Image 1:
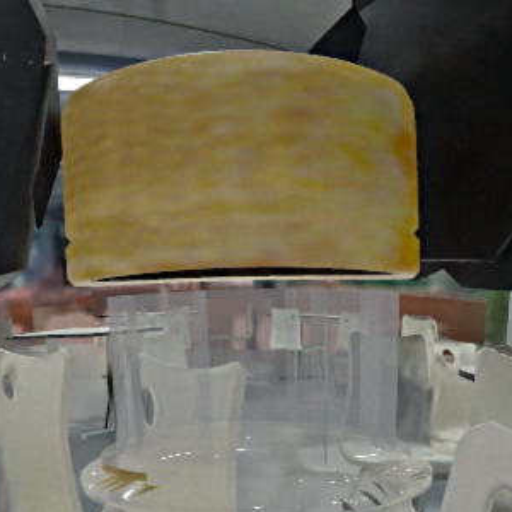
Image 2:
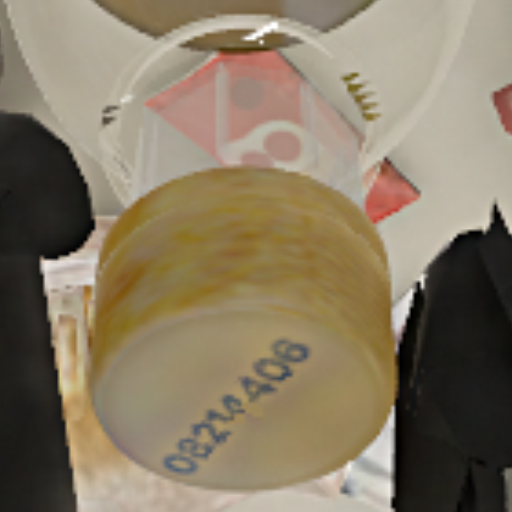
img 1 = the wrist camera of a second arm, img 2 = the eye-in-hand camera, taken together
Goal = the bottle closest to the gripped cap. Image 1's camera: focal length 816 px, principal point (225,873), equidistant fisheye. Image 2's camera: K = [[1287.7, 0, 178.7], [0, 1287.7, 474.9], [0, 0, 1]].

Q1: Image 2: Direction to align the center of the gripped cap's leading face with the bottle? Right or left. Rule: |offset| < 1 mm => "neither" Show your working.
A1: Leading end at (241,277), bottle at (244,244)
Gap along the axis ≈ 1.2 mm
Pushed straight on, it lands at (241,269)
Its miss has a component of 2.8 px left
Scale that way ≈ 10.05 px/mm
Offset = 2.8 / 10.05 = 0.3 mm
Final answer: neither
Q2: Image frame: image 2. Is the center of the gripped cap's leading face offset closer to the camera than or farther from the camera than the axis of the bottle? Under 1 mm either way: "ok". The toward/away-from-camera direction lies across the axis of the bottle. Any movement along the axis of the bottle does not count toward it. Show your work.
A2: Image 2: leading end at (241,277), bottle at (244,244)
Image 1: leading end at (243,274), bottle at (250,287)
Let g be the gap along the axis, d the offset away from image 2's camera, and s the offset to the right in image 2
s ≈ -0.3 mm
In image 2 it looks 3.3 mm out along the axis: 0.66 g + 0.75 d = 3.3
In image 1 it looks 1.2 mm out along the axis: 1.0 g = 1.2
Solving: g = 1.2 mm, d = 3.3 mm
Final answer: farther
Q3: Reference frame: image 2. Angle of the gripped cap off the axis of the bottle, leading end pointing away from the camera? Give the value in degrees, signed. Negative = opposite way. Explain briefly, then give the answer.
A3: If it were straight, the gripped cap would be seen about 43° from end-on
It's seen about 44° from end-on
Its rear end leans 44 - 43 = 1° farther from the camera, so its leading end points closer to the camera
Final answer: -1
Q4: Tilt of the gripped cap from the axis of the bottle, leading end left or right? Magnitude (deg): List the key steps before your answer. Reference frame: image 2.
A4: Leading end at (241,277)
10 mm back along its center line: (242,351)
If it were straight, that would be at (241,349)
The difference has a component of 0.3 px right
At about 10.5 px/mm, that's 0.3 / 10.5 = 0.0 mm
Its rear end leans asin(0.0 / 10) = 0° that way
Final answer: 0 degrees
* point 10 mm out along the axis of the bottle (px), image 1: (248,173)
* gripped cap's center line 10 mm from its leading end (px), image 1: (239,166)
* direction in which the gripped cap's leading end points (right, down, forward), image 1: [0.04, 0.77, 0.64]
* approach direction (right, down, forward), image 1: [0.03, 0.75, 0.66]
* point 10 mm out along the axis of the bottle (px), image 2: (244,315)
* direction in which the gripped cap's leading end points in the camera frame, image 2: [0.03, -0.80, 0.60]
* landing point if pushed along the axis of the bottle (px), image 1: (243,287)
